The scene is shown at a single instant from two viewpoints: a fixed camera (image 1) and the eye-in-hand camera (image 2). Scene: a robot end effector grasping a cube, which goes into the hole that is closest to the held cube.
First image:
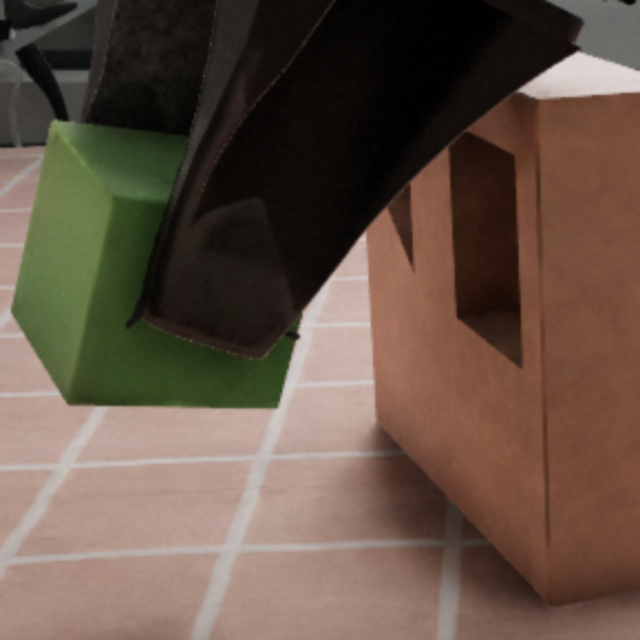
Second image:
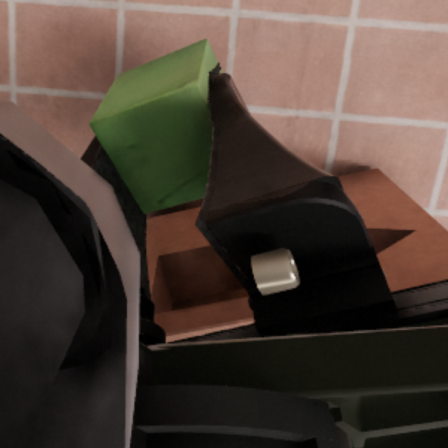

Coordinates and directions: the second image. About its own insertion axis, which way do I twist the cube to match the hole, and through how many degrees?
Counterclockwise, through 11 degrees.
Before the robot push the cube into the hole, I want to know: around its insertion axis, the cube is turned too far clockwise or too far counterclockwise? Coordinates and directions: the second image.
Too far clockwise
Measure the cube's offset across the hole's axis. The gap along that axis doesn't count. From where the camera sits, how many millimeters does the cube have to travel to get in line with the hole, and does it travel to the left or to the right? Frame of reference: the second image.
7.8 mm, to the left
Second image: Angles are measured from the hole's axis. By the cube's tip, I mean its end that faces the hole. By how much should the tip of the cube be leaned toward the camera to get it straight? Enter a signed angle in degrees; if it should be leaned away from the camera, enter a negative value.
13°
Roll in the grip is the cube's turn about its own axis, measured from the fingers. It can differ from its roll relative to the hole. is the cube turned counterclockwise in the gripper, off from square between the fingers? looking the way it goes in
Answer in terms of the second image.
no
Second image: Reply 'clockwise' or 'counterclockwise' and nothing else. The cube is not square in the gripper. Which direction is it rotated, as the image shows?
clockwise
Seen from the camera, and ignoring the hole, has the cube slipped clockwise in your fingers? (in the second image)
Yes
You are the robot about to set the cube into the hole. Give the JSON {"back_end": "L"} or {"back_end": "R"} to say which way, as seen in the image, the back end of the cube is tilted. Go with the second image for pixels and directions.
{"back_end": "L"}
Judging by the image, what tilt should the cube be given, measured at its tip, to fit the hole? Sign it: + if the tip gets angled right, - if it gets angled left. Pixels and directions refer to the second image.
-12°
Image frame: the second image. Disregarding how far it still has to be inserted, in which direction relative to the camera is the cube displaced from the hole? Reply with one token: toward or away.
away
